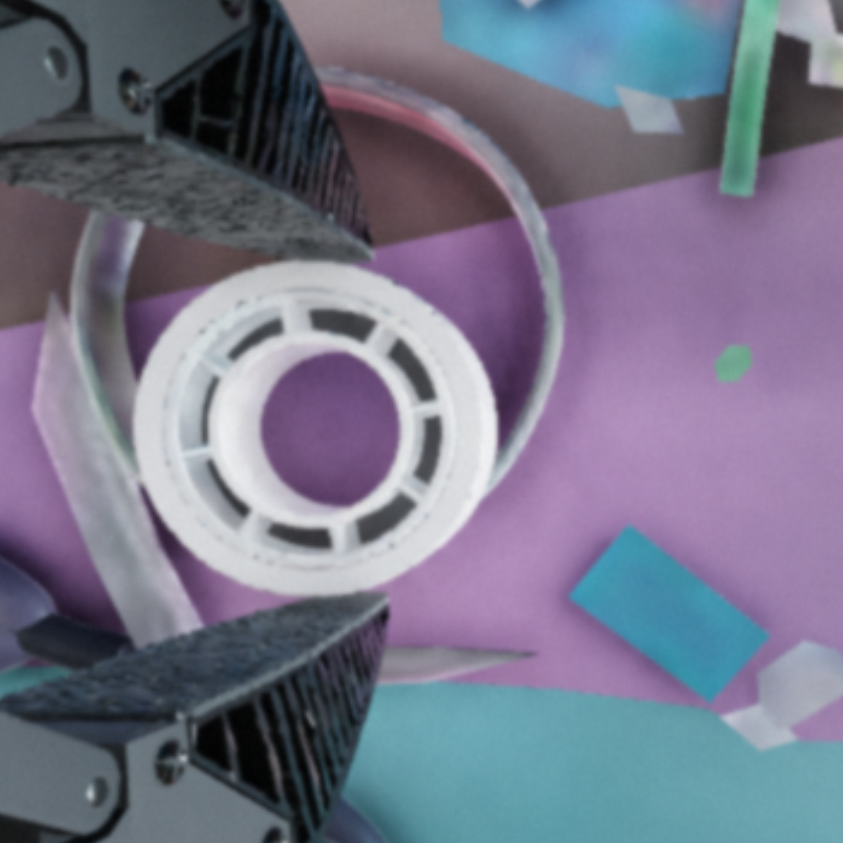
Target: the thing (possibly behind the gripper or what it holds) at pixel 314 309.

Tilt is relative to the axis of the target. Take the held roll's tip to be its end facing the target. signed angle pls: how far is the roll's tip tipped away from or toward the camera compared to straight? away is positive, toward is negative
+5°
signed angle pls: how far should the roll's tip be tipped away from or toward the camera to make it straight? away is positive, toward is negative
-5°
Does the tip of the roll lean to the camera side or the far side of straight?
It leans to the far side, by 5°.
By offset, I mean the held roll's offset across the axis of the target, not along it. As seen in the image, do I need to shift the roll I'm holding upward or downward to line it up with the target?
upward
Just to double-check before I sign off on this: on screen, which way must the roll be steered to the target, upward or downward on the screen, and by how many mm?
Upward, 20 mm
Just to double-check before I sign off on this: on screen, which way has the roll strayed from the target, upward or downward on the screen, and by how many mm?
Downward, 20 mm
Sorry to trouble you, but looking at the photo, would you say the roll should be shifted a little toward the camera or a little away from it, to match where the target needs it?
away
